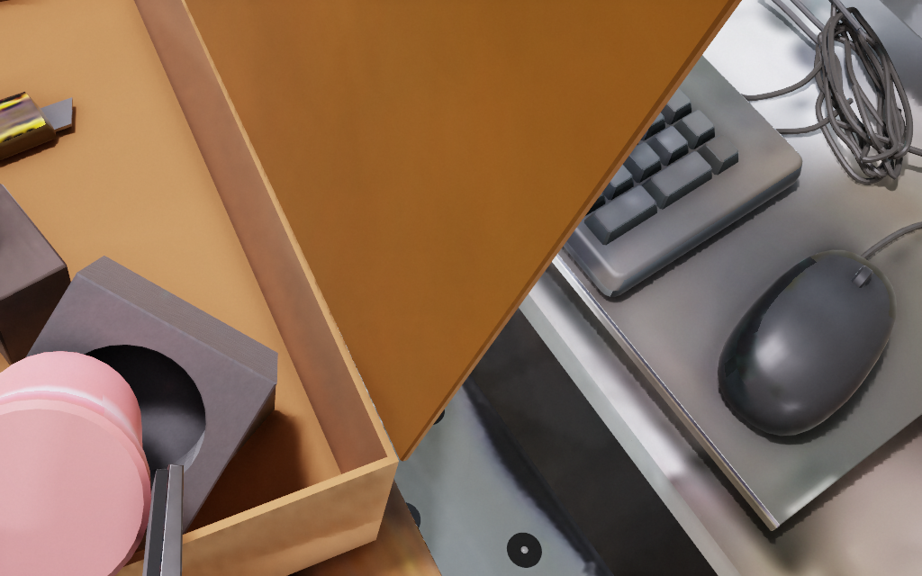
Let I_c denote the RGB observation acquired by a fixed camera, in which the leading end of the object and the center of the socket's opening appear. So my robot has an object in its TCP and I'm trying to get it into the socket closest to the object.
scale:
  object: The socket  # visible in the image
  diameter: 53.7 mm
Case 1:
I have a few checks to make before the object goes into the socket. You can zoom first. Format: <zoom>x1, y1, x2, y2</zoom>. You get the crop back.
<zoom>0, 190, 340, 530</zoom>
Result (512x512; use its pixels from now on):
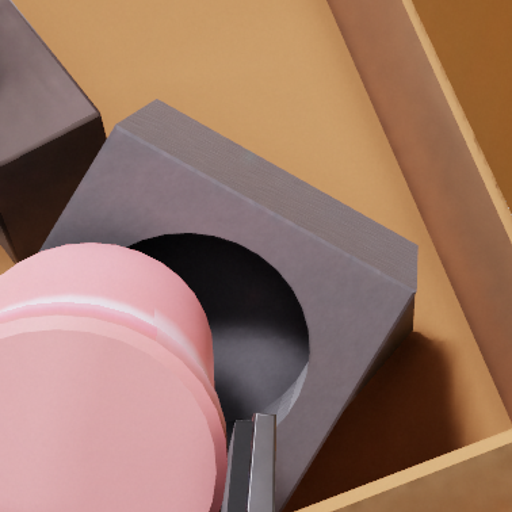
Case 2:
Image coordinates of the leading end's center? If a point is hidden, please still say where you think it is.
(89, 357)
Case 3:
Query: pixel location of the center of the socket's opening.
(187, 349)
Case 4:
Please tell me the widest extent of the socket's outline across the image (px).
249 px
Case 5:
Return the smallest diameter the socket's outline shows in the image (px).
229 px
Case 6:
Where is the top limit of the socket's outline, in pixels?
(181, 232)
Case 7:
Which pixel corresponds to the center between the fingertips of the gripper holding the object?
(61, 430)
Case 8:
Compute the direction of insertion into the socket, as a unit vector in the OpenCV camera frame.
[-0.18, -0.14, 0.97]
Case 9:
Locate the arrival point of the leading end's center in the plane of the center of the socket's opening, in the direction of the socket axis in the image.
(94, 352)
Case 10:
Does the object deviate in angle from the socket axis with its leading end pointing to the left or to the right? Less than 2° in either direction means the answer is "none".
Left
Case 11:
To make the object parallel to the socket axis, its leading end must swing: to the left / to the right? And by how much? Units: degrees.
Right, 7°
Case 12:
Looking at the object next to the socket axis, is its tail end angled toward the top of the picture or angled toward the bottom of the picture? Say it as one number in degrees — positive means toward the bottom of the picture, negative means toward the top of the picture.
1
